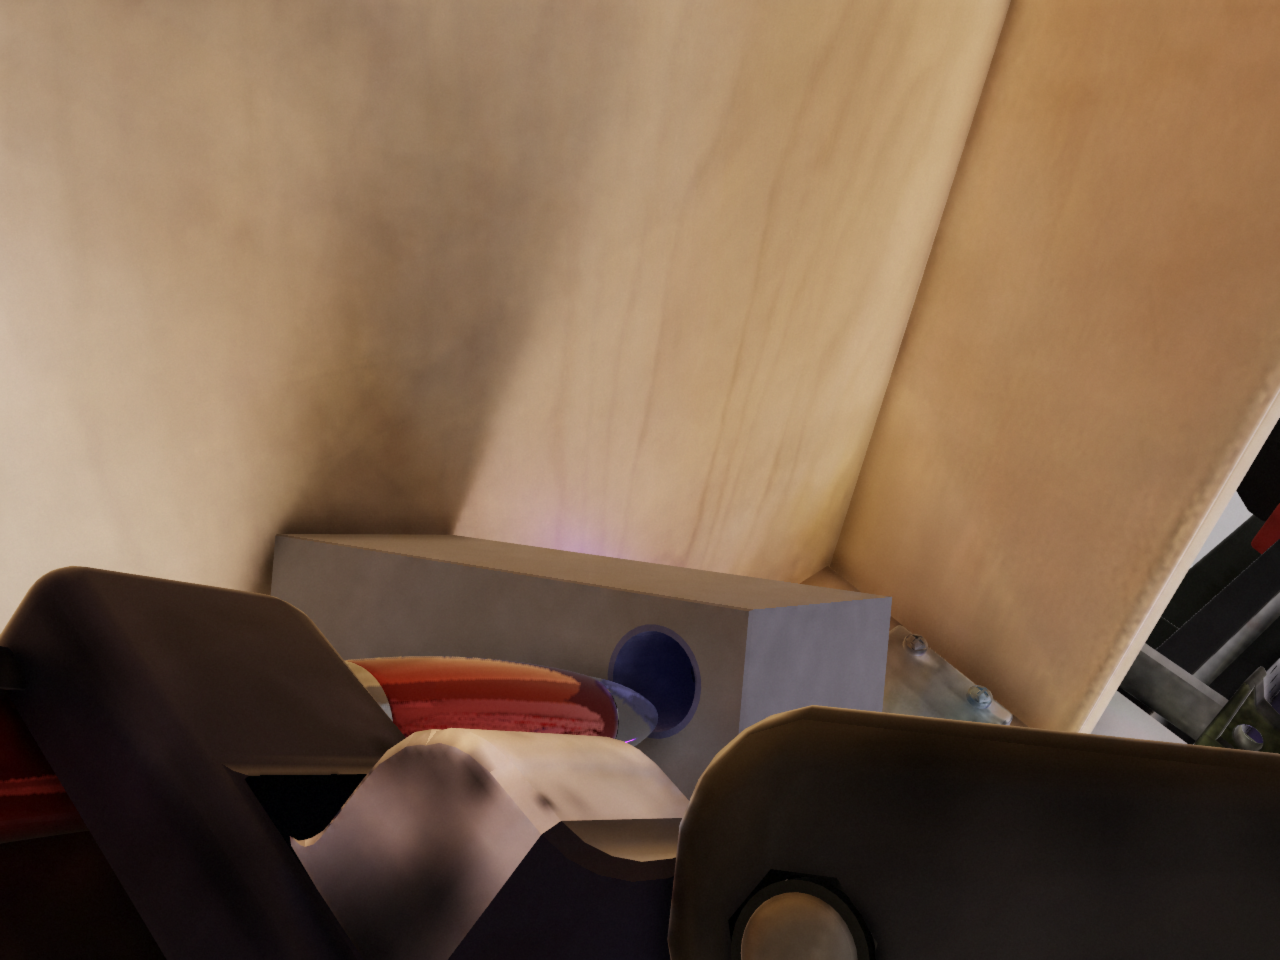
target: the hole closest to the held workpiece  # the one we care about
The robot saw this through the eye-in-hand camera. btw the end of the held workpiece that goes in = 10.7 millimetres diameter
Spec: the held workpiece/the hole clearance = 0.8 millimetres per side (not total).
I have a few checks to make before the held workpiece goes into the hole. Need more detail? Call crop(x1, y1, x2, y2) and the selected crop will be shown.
crop(460, 490, 820, 850)
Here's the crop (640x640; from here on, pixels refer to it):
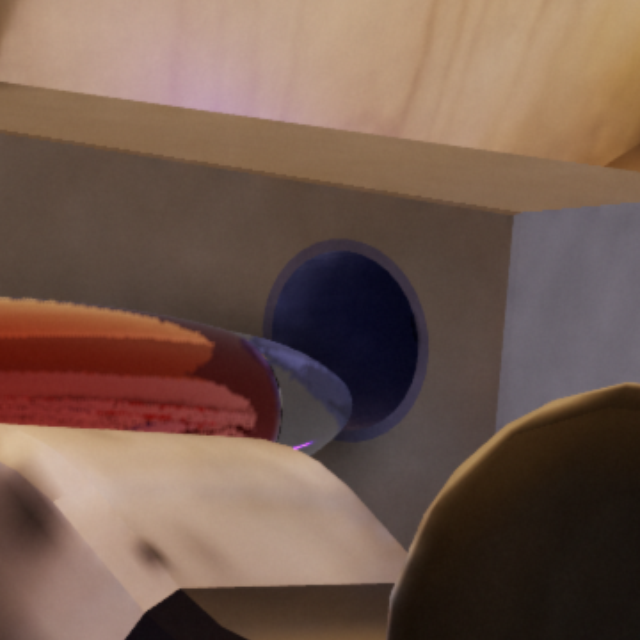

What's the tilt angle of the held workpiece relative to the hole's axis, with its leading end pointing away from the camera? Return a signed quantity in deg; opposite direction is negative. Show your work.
Leading end at [329, 403]
30 mm back along its center line: [70, 420]
If it were straight, that would be at [22, 466]
The difference has a component of 50.1 px towards the camera
At about 13.04 px/mm, that's 50.1 / 13.04 = 3.8 mm
Its tail end leans asin(3.8 / 30) = 7° that way, so its leading end points away from the camera
Final answer: +7

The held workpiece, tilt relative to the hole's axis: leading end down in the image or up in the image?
Down

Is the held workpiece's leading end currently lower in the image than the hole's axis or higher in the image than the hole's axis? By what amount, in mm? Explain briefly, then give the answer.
Leading end at [329, 403], hole at [343, 340]
Gap along the axis ≈ 2.0 mm
Pushed straight in, it lands at [346, 400]
Its miss has a component of 59.8 px down in the image
Scale that way ≈ 14.8 px/mm
Offset = 59.8 / 14.8 = 4.0 mm
Final answer: 4.0 mm lower
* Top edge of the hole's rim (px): [327, 251]
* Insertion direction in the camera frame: [0.58, 0.04, 0.81]
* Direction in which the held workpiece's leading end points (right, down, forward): [0.49, 0.14, 0.86]
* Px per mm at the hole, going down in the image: 14.7
